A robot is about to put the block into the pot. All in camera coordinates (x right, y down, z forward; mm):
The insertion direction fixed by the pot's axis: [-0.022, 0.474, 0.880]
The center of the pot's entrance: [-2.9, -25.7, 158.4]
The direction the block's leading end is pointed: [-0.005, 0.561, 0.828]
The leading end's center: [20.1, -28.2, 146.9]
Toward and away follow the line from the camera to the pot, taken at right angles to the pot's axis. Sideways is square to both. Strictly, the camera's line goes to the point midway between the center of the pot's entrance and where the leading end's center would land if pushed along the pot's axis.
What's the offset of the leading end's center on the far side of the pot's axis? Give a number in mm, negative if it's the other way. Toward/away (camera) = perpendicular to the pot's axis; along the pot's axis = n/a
-1
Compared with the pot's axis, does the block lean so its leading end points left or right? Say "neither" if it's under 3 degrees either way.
neither
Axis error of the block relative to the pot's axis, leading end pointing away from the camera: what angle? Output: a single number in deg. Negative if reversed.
-6
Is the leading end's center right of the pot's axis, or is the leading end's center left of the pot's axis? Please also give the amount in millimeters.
Right, 23 mm
